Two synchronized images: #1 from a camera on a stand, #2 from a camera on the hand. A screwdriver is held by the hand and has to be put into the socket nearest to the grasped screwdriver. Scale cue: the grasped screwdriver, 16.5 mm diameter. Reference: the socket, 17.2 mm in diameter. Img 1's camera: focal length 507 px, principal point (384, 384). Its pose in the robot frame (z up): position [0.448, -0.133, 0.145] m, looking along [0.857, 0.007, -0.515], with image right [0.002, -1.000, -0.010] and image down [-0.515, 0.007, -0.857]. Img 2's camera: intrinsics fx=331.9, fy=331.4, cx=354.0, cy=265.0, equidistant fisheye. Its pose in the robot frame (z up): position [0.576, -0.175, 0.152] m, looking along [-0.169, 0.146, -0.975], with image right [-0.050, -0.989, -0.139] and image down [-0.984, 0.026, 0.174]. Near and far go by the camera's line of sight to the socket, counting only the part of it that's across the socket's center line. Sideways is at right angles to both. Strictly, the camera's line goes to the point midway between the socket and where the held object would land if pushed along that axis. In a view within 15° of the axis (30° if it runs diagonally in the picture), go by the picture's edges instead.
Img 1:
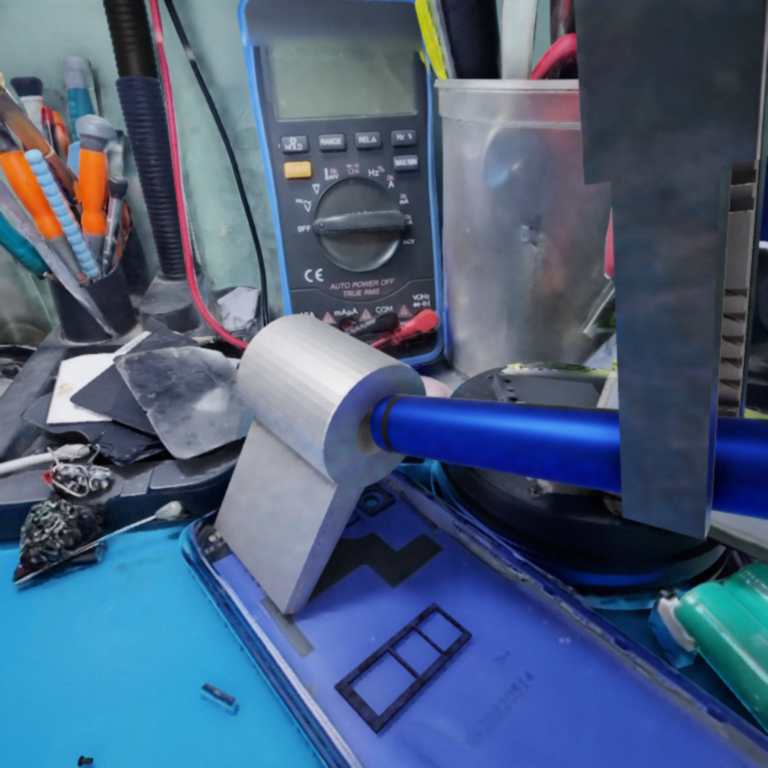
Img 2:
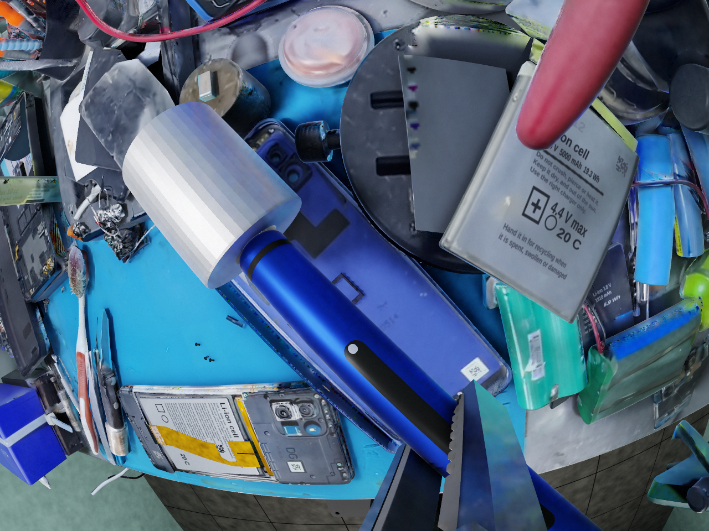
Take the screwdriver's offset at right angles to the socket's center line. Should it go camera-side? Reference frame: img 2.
No.
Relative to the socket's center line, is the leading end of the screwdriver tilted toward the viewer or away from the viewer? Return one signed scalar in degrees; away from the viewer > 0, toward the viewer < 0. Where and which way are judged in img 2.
20
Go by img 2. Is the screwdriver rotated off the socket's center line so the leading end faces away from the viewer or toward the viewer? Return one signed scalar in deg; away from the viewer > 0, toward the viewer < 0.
20
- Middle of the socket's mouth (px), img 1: (379, 428)
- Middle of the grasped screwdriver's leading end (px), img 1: (386, 422)
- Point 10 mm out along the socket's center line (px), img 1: (402, 444)
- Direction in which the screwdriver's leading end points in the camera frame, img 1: [-0.71, -0.04, 0.70]
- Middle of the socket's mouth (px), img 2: (255, 245)
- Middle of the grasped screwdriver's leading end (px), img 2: (258, 248)
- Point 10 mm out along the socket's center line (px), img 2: (277, 268)
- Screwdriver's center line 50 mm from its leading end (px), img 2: (379, 373)
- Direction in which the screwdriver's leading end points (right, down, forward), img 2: [-0.70, -0.64, 0.32]
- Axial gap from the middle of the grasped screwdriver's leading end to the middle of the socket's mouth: 0.0022 m
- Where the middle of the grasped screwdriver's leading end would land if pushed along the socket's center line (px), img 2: (254, 243)
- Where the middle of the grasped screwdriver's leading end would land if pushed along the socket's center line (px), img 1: (381, 419)
